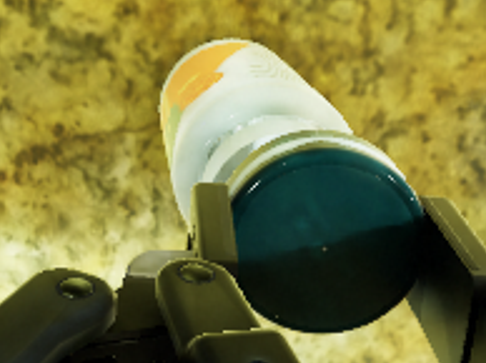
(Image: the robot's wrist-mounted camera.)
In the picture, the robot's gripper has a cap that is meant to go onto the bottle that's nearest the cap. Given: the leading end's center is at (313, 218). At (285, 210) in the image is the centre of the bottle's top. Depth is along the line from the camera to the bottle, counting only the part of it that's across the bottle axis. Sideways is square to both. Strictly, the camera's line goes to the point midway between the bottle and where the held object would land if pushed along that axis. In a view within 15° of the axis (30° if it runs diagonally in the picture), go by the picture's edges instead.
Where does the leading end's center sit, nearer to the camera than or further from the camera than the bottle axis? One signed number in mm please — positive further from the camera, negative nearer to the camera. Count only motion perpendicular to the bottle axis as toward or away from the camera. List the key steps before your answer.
Leading end at (313, 218), bottle at (285, 210)
Gap along the axis ≈ 18.1 mm
Pushed straight on, it lands at (296, 188)
Its miss has a component of 14.4 px nearer to the camera
Scale that way ≈ 3.93 px/mm
Offset = 14.4 / 3.93 = 3.7 mm
Answer: -3.7
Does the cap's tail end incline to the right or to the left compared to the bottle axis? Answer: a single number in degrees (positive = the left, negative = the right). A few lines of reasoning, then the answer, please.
Leading end at (313, 218)
10 mm back along its center line: (320, 238)
If it were straight, that would be at (324, 237)
The difference has a component of 4.2 px to the left
At about 5.02 px/mm, that's 4.2 / 5.02 = 0.8 mm
Its tail end leans asin(0.8 / 10) = 5° that way, so its leading end points to the right
Answer: 5
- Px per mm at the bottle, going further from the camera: 3.9
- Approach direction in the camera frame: [0.00, -0.26, 0.97]
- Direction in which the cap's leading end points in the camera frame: [0.08, -0.29, 0.95]
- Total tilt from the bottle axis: 5°
